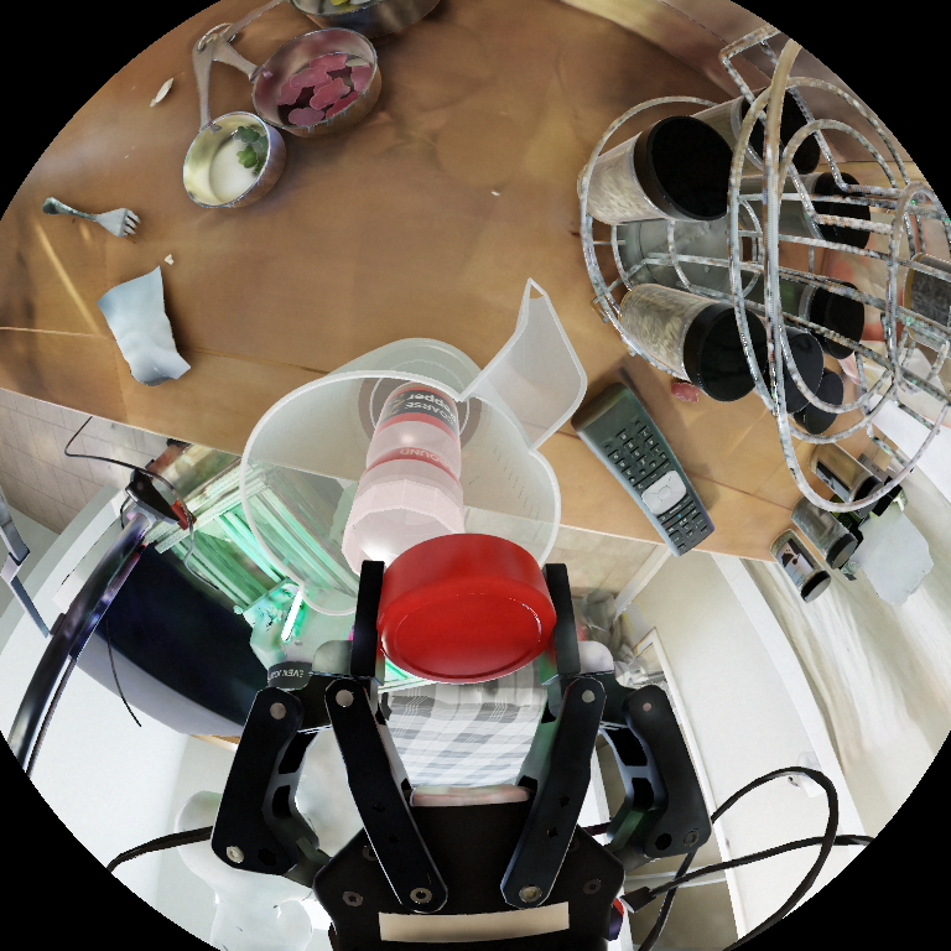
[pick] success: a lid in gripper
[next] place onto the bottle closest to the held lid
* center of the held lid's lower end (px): (462, 596)
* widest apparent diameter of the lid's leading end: 164 px
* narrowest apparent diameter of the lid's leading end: 111 px
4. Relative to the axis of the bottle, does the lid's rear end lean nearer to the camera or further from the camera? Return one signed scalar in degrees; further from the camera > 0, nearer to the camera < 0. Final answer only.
-5
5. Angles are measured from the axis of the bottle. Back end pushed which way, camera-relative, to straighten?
Away from the camera.
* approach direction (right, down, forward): [-0.06, -0.55, 0.83]
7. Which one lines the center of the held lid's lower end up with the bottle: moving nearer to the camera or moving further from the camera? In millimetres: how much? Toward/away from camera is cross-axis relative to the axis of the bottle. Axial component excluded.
5 mm further
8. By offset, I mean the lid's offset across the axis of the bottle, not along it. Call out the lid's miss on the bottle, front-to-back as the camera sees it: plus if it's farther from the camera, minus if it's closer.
-5 mm
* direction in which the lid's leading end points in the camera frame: [-0.10, -0.48, 0.87]
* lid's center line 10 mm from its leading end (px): (464, 618)
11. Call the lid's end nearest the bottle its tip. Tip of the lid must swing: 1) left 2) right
2
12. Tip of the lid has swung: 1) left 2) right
1
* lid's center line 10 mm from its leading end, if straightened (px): (463, 620)
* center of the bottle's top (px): (402, 554)
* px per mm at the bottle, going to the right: 2.6
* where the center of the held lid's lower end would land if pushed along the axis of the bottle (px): (460, 548)
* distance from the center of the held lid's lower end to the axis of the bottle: 22 mm
